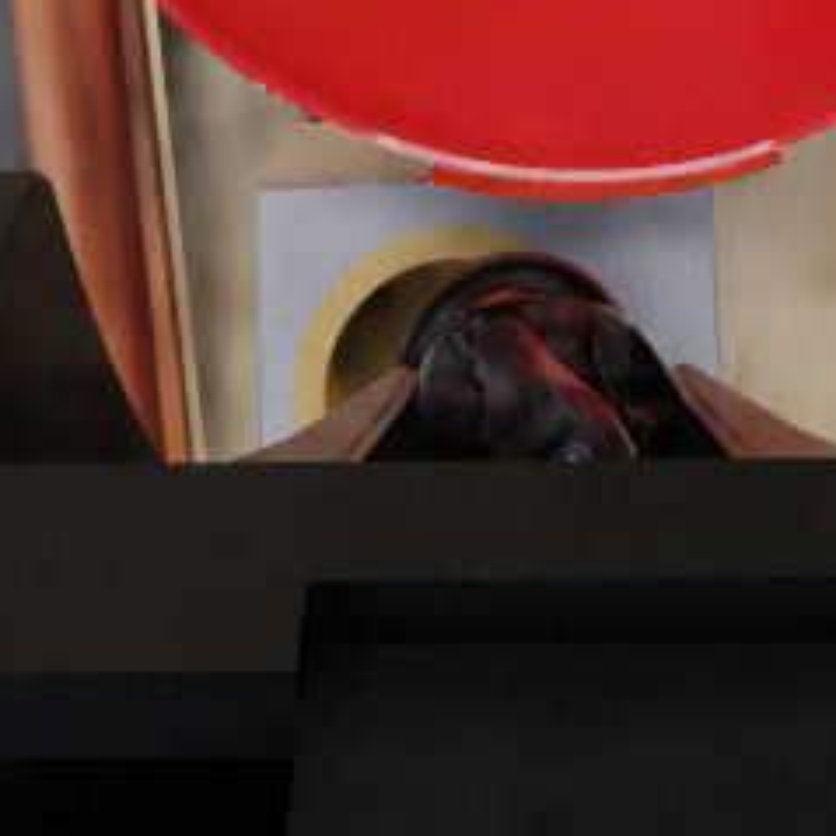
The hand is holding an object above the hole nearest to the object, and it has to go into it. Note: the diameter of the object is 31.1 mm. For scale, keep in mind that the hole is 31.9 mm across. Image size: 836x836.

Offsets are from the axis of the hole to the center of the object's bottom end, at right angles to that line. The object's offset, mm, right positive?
8 mm
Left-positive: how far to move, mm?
8 mm
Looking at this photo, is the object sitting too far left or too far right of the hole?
It's sitting too far right.
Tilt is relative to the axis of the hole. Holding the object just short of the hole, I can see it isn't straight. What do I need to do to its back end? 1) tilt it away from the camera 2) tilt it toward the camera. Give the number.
1
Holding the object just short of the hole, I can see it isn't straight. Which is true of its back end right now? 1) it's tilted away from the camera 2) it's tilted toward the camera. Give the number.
2
